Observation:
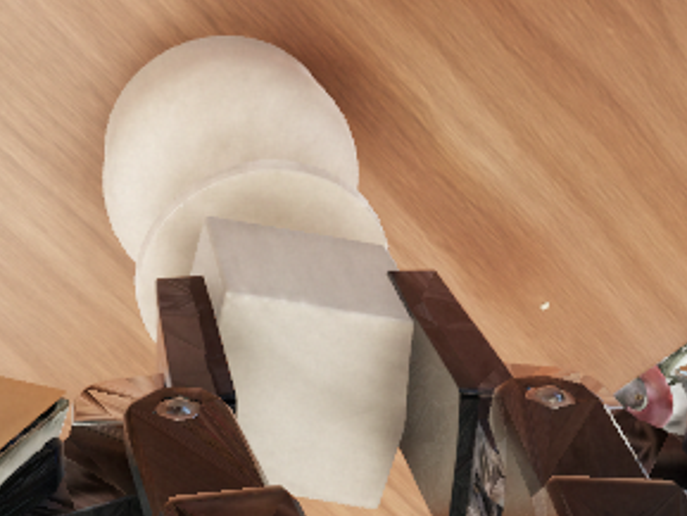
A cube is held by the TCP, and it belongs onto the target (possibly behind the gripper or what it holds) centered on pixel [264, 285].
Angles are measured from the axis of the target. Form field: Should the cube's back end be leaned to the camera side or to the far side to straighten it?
The back end should be leaned 8° to the far side.
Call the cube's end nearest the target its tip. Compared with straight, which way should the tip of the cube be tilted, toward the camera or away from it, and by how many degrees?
Toward the camera, 8°
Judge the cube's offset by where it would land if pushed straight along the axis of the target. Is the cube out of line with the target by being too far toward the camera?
No
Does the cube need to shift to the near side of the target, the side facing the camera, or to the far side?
near
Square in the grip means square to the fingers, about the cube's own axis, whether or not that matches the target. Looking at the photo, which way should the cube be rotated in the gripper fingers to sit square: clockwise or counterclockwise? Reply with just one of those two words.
counterclockwise
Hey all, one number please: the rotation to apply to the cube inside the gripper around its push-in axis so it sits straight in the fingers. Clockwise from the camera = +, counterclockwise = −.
-13°
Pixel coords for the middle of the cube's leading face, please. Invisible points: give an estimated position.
(272, 312)
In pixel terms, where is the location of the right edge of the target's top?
(389, 246)
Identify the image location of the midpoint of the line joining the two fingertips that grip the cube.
(289, 334)
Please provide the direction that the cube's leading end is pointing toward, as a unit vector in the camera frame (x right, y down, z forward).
[0.01, -0.37, 0.93]
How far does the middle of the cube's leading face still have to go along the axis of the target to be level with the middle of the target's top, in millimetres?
5 mm
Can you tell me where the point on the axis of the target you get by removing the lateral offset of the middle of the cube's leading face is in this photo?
(269, 302)
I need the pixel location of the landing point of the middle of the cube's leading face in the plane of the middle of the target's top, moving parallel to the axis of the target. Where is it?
(267, 296)
